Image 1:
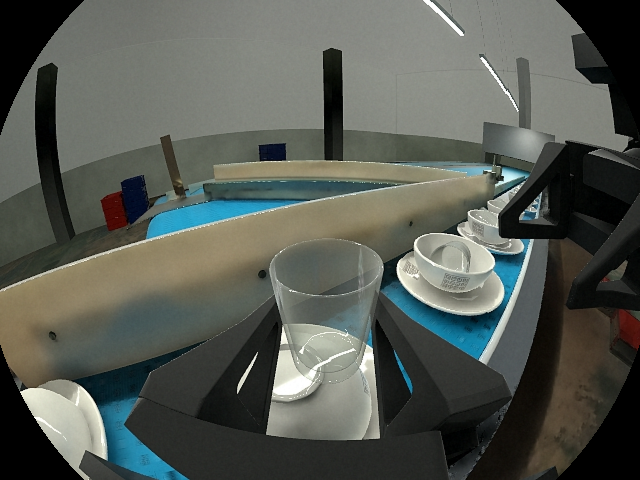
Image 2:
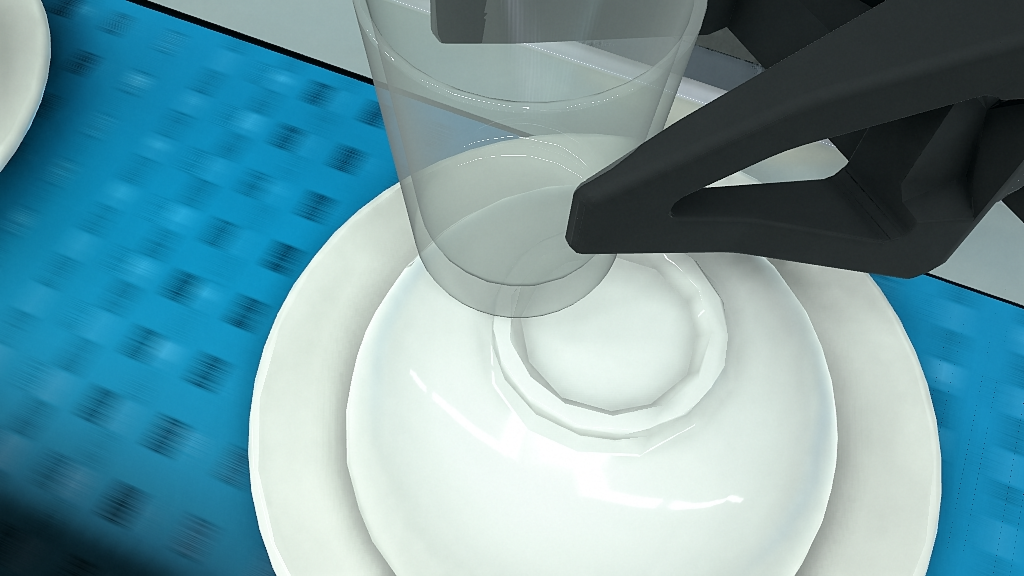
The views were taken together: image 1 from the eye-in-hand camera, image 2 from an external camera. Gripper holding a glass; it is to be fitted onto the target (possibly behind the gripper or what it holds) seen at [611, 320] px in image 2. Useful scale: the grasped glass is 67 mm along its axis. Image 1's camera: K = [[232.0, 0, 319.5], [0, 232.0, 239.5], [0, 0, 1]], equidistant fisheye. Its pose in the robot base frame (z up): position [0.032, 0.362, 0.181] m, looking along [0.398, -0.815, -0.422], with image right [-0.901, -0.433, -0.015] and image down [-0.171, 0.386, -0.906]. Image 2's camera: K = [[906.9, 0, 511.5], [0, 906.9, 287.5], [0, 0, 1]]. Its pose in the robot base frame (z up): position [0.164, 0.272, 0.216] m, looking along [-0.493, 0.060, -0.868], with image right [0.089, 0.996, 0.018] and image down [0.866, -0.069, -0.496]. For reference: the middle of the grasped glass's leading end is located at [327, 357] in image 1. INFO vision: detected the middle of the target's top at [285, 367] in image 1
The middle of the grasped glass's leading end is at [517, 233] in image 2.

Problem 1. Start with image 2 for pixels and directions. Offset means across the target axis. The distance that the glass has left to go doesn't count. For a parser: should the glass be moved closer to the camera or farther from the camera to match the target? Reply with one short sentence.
It should be moved closer to the camera.
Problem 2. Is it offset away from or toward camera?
Away
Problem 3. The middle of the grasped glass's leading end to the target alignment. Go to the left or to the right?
Right
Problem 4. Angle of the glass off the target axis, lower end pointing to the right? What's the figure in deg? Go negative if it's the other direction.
-0.2
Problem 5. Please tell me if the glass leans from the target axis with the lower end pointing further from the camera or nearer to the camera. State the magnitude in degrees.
Further, 0.8°
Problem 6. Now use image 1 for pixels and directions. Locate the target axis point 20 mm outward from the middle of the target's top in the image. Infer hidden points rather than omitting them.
[281, 347]
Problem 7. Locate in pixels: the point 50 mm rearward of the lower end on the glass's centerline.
[327, 292]
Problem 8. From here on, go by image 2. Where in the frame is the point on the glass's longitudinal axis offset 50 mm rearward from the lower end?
[525, 56]
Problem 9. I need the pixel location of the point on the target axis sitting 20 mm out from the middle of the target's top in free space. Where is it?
[624, 267]
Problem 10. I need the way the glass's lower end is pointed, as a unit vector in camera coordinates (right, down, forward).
[-0.02, 0.48, 0.87]
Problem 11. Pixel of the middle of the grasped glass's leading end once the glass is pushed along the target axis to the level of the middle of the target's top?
[517, 240]
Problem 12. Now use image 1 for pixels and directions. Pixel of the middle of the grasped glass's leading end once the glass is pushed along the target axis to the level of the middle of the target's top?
[327, 360]
